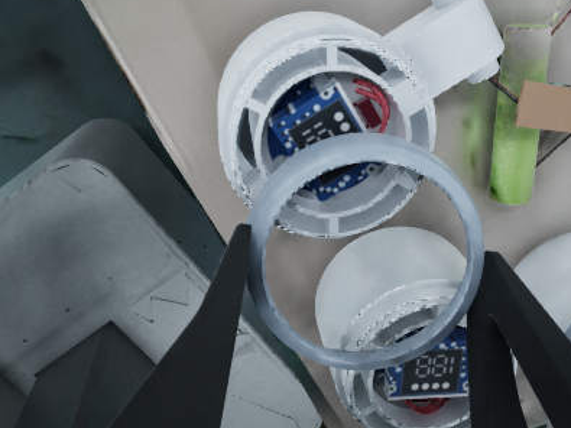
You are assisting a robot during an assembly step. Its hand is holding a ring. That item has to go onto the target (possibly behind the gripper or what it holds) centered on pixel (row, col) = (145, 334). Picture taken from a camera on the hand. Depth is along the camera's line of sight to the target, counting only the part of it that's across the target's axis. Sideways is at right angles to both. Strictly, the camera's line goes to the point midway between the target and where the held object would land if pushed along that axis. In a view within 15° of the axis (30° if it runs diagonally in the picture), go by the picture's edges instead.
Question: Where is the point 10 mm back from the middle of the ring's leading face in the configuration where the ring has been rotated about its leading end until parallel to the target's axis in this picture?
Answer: x=369, y=266
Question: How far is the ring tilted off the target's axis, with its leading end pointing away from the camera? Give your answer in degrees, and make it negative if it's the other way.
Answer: +8
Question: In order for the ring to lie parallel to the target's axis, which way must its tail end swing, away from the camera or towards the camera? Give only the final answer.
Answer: away
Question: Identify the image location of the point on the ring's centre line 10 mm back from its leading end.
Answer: x=367, y=262
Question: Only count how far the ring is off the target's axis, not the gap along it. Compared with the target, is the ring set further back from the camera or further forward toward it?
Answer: Further back
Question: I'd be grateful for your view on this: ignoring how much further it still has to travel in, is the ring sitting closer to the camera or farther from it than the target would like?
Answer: farther
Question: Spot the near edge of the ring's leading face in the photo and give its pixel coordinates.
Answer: x=304, y=147
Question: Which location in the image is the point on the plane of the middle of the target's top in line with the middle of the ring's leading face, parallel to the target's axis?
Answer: x=355, y=237
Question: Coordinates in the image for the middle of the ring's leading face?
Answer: x=360, y=248
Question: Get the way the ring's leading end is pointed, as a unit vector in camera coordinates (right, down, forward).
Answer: [-0.07, -0.21, 0.98]
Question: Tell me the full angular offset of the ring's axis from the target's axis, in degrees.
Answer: 8
